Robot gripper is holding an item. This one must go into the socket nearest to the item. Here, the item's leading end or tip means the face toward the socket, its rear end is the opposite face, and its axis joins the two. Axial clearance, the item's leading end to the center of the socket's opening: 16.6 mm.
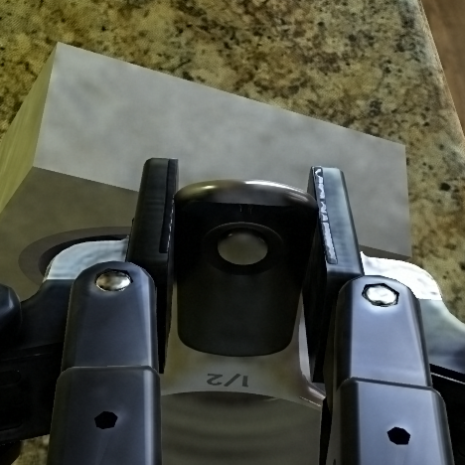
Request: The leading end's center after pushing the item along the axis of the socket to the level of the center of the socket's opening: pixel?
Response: (232, 282)
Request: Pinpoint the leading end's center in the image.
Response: (228, 339)
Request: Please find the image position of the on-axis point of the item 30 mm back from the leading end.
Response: (224, 444)
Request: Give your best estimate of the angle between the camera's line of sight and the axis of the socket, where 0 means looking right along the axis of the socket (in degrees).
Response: 72.4°
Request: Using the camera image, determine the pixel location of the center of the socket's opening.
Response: (160, 278)
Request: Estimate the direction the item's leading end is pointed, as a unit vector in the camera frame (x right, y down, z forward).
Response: [0.03, -0.65, 0.76]
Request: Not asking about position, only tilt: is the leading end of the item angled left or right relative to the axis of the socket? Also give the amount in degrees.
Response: Right, 0.1°
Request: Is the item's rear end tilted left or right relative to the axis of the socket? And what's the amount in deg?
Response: Left, 0.1°
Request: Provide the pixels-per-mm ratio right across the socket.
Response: 3.4
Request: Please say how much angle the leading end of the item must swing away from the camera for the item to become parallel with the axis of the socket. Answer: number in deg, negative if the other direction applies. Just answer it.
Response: -17.9
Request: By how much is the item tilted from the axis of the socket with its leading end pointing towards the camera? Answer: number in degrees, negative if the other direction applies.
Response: -17.9
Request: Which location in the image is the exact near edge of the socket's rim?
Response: (158, 235)
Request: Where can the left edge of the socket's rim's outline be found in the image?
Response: (38, 269)
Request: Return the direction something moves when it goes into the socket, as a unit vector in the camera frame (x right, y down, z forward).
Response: [0.05, -0.85, 0.52]
